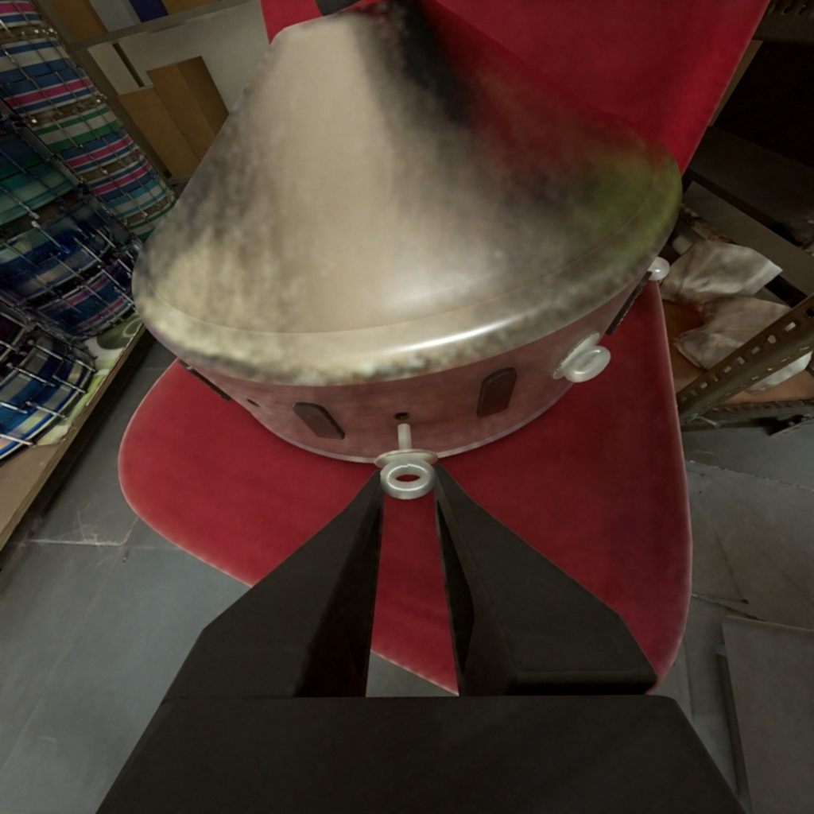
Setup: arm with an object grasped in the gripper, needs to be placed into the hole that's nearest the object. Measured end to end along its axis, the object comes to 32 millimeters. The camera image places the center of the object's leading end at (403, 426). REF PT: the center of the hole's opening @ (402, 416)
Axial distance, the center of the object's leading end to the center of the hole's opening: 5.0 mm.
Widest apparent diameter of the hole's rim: 13 px
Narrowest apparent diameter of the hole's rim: 7 px
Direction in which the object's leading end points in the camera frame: [-0.08, -0.89, 0.45]
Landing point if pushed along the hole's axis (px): (403, 416)
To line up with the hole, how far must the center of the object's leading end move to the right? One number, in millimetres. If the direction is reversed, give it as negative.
-0.5
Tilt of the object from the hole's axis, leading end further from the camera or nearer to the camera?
Nearer
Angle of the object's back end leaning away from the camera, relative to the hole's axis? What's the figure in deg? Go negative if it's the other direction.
+5
